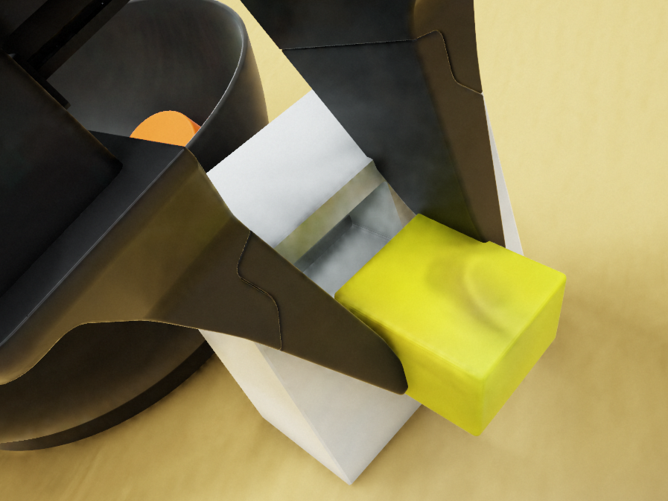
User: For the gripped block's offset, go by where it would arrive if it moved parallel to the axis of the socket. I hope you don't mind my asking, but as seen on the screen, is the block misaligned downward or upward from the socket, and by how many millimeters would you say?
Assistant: Downward, 1.4 mm
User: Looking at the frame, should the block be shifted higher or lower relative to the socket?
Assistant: Higher
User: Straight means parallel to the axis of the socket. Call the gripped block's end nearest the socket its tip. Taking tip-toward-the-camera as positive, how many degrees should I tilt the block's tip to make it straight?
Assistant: -11 degrees
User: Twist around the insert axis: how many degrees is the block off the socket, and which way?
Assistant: 6°, clockwise
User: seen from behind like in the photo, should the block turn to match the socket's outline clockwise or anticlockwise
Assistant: anticlockwise
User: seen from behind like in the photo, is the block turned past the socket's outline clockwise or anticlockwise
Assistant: clockwise
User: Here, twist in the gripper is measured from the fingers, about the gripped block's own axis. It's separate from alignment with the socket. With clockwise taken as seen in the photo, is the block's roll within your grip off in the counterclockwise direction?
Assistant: No
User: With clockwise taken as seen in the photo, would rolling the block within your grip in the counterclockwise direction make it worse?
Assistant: No
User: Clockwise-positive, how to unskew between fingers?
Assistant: -16°
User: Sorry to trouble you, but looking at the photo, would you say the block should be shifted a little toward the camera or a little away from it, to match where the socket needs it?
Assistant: toward
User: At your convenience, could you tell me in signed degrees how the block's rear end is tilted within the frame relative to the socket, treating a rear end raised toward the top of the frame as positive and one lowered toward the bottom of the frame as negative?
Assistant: -3°
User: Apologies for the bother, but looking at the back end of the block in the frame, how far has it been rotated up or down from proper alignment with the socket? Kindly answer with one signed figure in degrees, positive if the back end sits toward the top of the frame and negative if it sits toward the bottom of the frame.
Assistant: -3°
